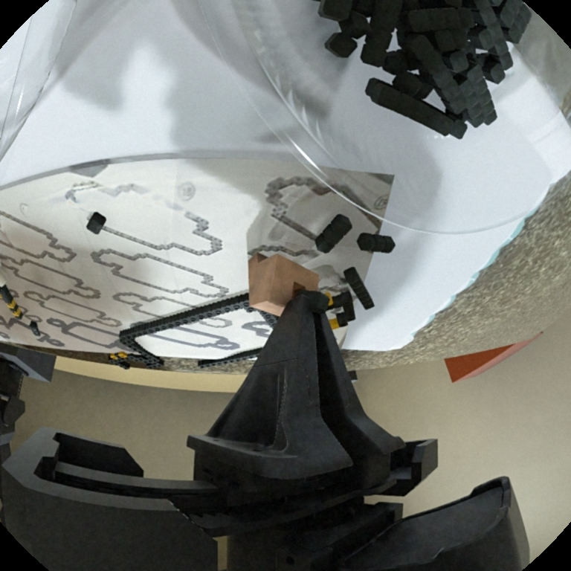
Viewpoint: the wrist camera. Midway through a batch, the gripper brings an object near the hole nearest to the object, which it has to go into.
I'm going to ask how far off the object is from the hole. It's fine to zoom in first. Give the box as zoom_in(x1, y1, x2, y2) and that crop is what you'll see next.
zoom_in(250, 250, 350, 350)
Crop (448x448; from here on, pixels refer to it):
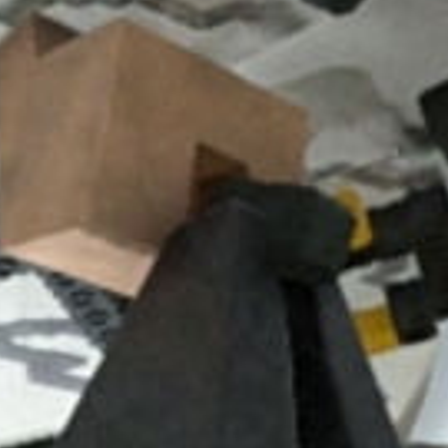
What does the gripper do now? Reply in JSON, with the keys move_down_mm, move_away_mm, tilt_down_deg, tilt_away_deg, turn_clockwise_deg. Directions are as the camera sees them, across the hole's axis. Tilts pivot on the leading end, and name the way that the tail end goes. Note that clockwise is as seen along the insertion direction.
{"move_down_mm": -3.4, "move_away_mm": 2.3, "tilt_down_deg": -14, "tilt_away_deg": 4, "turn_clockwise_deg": -3}
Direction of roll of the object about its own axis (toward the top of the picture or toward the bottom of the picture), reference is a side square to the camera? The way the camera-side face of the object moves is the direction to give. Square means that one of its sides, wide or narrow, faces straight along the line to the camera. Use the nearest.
up
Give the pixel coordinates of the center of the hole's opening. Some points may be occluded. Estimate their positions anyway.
(221, 195)
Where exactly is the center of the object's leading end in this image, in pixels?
(228, 225)
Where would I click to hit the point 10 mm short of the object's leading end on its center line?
(292, 233)
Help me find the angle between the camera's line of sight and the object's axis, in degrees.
42°
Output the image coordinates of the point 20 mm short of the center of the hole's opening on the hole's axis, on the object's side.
(354, 157)
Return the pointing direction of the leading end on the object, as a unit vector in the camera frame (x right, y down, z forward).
[-0.61, -0.04, 0.79]
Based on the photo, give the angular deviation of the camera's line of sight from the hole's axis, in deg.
44°
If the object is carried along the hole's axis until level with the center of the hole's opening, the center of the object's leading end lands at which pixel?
(214, 229)
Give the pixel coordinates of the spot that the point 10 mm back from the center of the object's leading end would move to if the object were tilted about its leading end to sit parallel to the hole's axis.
(293, 209)
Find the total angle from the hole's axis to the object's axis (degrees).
15°
